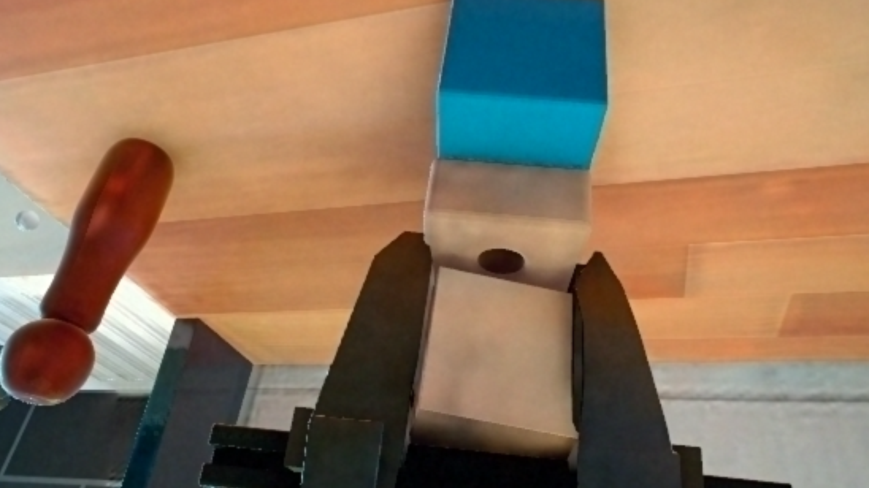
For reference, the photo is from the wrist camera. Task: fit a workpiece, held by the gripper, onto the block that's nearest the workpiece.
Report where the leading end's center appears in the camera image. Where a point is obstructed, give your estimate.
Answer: [496, 320]
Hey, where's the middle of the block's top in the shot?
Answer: [501, 265]
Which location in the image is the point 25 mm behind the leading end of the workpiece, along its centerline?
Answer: [488, 436]
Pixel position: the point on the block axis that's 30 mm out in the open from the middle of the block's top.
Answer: [490, 412]
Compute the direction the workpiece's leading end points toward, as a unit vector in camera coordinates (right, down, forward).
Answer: [0.12, -0.80, 0.58]
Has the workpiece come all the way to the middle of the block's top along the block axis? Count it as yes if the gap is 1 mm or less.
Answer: no
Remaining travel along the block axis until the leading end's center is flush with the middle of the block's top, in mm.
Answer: 5.8 mm
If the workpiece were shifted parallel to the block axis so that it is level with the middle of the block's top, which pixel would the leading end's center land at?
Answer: [498, 295]
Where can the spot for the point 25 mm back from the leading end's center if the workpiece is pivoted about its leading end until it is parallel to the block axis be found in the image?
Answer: [487, 439]
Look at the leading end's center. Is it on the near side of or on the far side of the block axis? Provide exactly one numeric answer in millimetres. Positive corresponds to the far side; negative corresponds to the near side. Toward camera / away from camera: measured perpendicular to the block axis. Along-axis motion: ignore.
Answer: 11.8
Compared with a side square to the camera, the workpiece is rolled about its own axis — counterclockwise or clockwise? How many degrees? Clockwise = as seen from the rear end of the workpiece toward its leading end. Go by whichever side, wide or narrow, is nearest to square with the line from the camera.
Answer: clockwise, 13 deg
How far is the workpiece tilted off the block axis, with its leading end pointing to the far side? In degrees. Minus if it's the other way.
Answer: 4
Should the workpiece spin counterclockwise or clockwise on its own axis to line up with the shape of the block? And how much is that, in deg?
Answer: counterclockwise, 11 deg
